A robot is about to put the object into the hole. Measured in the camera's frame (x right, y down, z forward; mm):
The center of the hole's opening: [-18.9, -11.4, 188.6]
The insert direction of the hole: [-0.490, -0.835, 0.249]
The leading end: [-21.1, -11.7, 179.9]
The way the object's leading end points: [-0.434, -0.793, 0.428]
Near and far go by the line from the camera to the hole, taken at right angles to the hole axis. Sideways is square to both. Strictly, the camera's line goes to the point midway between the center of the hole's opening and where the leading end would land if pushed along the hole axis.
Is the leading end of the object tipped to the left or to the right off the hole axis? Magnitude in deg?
2.3 degrees right

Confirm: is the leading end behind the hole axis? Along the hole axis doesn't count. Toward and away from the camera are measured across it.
No

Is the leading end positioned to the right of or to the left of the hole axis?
Left

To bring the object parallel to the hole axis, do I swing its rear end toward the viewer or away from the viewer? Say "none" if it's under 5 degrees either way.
Away
